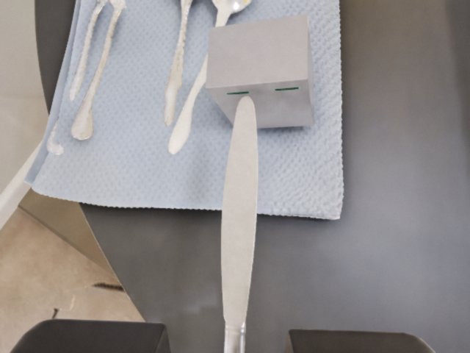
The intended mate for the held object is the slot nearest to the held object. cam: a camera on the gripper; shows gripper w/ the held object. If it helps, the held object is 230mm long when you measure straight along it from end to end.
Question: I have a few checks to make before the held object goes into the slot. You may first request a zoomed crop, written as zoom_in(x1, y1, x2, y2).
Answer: zoom_in(190, 40, 310, 160)
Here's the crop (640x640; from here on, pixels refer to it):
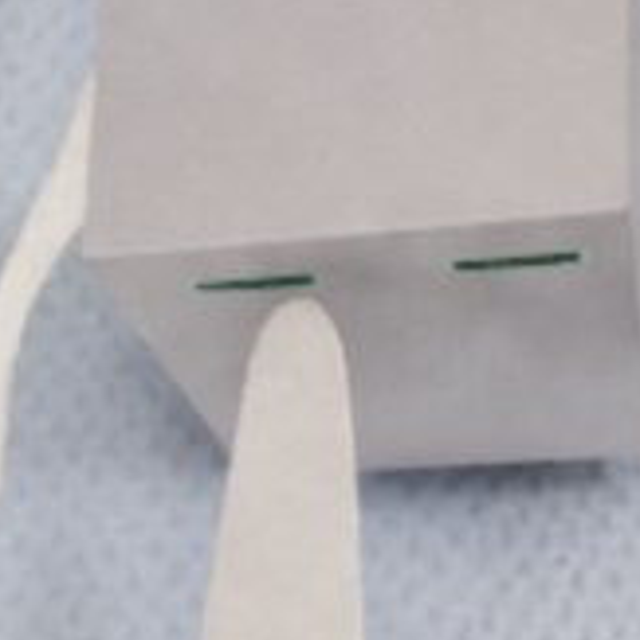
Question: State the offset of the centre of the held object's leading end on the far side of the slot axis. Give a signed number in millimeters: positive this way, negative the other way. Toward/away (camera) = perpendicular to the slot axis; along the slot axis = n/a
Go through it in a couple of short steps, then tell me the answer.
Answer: Leading end at (299, 300), slot at (255, 284)
Gap along the axis ≈ 4.3 mm
Pushed straight in, it lands at (301, 261)
Its miss has a component of 24.8 px towards the camera
Scale that way ≈ 4.54 px/mm
Offset = 24.8 / 4.54 = 5.5 mm
So: -5.5
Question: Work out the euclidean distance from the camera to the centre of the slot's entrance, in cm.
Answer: 19.3 cm
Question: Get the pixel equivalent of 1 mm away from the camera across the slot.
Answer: 4.4
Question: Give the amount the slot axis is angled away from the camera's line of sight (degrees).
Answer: 63 degrees
